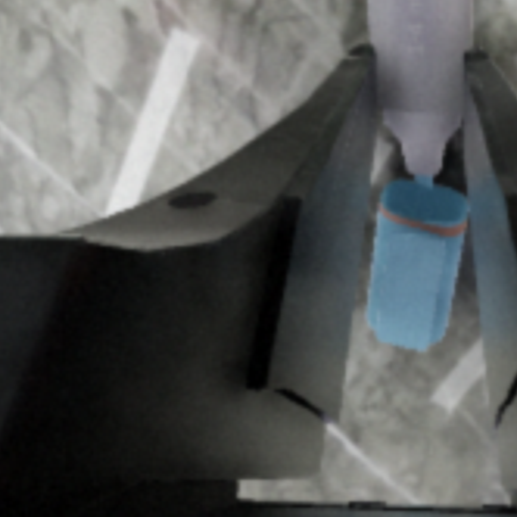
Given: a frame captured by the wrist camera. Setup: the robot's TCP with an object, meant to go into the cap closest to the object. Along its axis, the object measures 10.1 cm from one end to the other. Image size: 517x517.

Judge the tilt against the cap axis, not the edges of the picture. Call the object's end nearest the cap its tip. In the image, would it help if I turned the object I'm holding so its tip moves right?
No
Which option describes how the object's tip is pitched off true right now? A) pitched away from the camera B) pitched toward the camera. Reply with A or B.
A
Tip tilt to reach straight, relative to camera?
3.0° toward the camera.
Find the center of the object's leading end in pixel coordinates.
(427, 186)
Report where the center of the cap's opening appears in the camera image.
(425, 201)
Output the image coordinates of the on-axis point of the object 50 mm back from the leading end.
(424, 12)
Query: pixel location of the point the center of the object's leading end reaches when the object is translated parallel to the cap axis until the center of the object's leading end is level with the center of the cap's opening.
(425, 202)
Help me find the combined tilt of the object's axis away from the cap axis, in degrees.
8.3°
